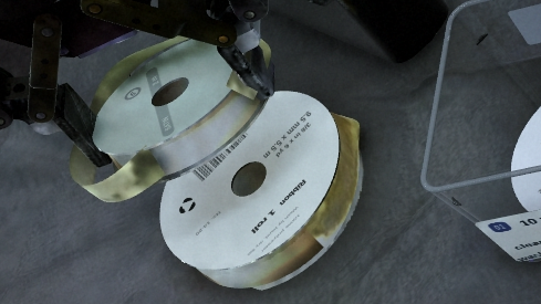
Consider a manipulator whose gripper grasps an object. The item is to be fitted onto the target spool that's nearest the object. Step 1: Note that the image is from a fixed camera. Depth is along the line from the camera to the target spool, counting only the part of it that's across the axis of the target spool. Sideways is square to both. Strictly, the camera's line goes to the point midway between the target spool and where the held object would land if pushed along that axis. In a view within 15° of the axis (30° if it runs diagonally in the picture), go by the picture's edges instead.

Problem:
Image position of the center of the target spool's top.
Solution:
(247, 178)
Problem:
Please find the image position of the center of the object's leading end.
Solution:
(192, 124)
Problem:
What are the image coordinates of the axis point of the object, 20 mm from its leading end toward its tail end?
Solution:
(169, 91)
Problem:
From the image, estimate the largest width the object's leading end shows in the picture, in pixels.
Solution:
182
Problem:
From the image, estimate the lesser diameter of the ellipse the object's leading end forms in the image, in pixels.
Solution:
78
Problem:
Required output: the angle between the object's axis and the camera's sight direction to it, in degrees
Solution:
65
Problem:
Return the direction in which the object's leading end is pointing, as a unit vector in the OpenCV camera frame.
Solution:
[0.50, 0.73, 0.47]
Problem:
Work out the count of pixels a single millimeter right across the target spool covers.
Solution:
2.2
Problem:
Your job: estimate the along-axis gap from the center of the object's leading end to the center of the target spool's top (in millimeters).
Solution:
46
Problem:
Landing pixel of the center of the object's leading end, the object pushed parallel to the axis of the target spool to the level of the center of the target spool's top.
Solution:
(246, 180)
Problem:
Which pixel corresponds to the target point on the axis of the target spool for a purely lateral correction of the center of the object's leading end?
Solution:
(193, 123)
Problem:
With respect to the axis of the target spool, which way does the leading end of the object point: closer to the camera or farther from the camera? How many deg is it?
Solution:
13° closer
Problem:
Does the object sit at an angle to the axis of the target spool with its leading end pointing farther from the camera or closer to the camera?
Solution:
Closer
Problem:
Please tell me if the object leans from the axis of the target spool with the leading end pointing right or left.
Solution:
Left
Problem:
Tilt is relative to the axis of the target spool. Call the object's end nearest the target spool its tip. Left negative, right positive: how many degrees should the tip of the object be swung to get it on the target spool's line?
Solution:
8°
